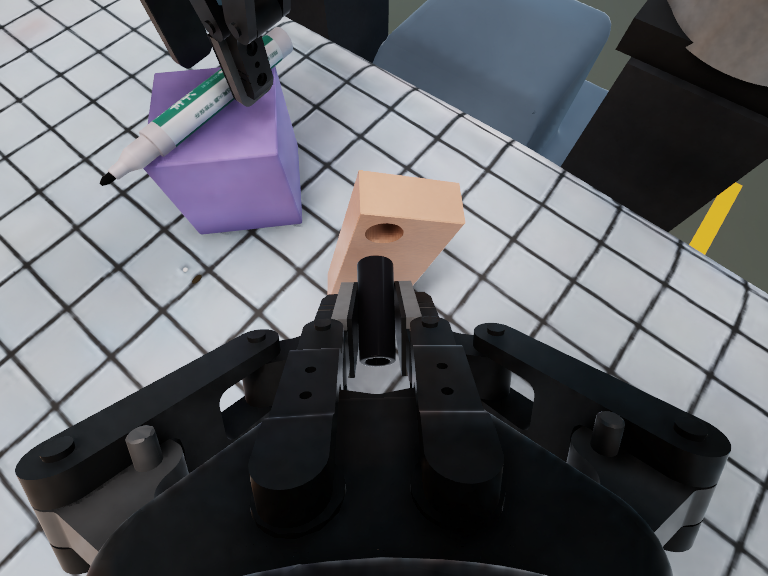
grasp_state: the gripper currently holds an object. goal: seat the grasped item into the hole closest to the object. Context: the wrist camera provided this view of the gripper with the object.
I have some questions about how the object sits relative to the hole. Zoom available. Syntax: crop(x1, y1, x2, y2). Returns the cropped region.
crop(290, 210, 500, 420)
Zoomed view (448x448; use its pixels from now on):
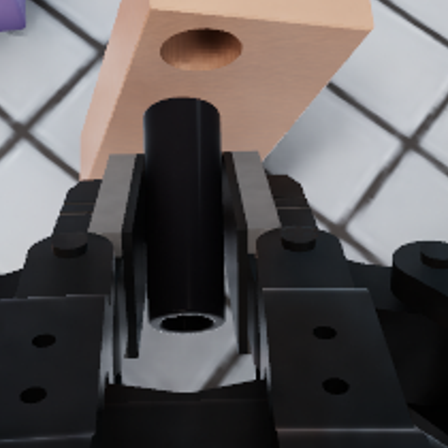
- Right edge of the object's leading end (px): (220,115)
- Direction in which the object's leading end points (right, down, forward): [-0.03, -0.88, 0.47]
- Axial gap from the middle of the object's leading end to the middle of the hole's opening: 12 mm
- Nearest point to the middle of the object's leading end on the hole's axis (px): (204,105)
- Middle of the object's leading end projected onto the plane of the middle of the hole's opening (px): (179,62)
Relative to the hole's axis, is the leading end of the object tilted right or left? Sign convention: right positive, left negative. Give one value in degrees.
1
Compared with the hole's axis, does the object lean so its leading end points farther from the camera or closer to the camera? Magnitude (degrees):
6° farther
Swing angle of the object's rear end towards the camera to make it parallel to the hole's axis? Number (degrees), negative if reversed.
-6
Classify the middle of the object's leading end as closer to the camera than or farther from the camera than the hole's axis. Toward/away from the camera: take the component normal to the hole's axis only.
Farther
